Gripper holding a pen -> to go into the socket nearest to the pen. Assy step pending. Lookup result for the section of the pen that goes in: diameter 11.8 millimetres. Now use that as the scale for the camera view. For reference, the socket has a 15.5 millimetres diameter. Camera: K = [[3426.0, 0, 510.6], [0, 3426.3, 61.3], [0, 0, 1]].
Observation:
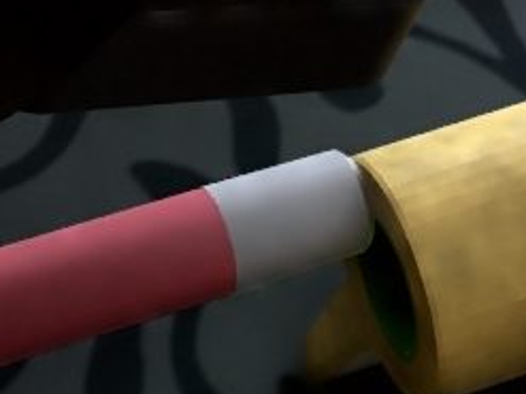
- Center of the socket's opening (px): (385, 283)
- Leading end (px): (357, 198)
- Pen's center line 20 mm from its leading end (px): (179, 252)
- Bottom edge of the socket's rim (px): (407, 353)
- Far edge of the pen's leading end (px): (342, 203)
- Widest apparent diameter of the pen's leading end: 107 px
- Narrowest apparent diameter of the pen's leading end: 32 px
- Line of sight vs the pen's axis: 73 deg
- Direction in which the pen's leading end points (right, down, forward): [0.90, -0.26, 0.35]
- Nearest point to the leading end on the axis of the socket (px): (382, 283)
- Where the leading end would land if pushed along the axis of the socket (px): (359, 197)
